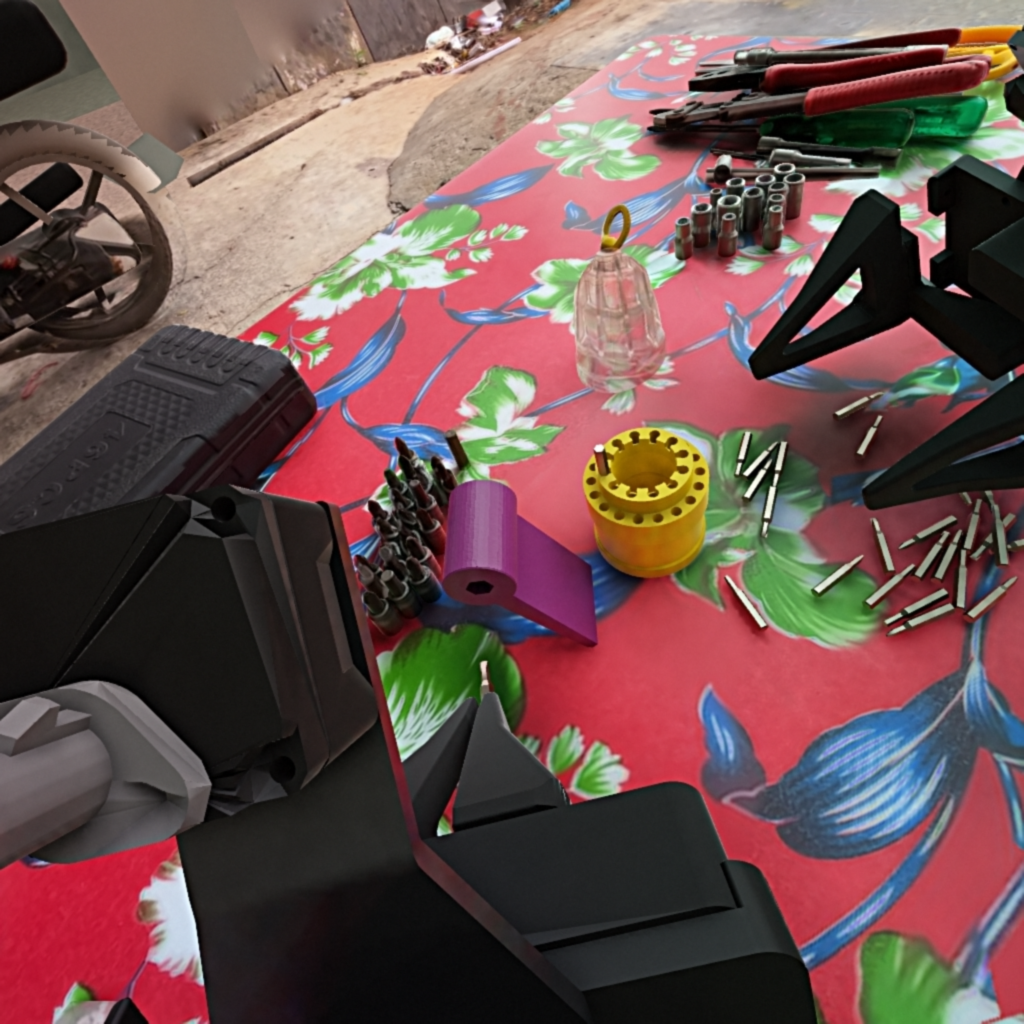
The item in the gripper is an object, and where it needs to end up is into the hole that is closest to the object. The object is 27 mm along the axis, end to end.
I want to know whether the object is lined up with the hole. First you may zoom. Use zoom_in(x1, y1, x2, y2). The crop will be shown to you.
zoom_in(390, 540, 570, 720)
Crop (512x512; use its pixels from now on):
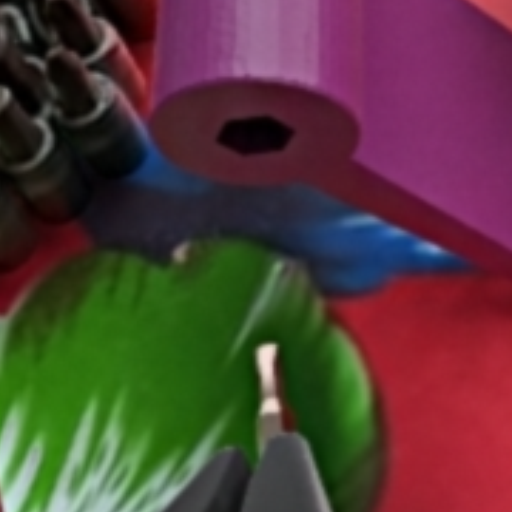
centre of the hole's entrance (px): (255, 135)
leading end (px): (266, 346)
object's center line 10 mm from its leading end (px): (276, 428)
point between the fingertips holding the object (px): (274, 490)
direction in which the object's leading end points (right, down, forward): [-0.14, -0.74, 0.66]
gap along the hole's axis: 29 mm
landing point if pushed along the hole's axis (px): (273, 122)
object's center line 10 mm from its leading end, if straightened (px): (263, 432)
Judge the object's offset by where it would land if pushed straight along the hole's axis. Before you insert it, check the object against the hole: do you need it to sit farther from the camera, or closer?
Farther
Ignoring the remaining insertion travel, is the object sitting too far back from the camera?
No.
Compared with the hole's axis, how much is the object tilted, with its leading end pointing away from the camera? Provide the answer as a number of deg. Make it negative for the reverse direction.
+5
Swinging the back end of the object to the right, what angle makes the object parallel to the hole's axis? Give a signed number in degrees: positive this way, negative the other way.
-8
